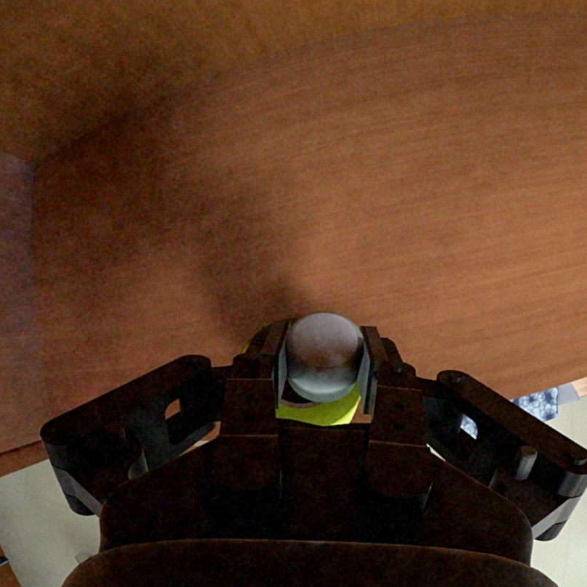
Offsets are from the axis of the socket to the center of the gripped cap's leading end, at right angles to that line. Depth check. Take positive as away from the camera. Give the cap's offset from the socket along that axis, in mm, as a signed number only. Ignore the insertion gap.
-1.1

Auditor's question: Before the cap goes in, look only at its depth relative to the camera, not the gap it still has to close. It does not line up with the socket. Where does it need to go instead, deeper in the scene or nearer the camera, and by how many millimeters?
Deeper in the scene, 1.1 mm

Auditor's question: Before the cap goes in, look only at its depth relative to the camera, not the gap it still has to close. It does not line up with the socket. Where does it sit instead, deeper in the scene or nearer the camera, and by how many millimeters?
Nearer the camera, 1.1 mm

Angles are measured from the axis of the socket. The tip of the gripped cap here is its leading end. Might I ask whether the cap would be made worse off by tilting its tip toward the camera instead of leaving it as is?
Yes

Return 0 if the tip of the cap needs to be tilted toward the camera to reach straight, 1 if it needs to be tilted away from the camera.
1

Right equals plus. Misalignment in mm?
9.5 mm

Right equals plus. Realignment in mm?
-9.5 mm

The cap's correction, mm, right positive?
-9.5 mm
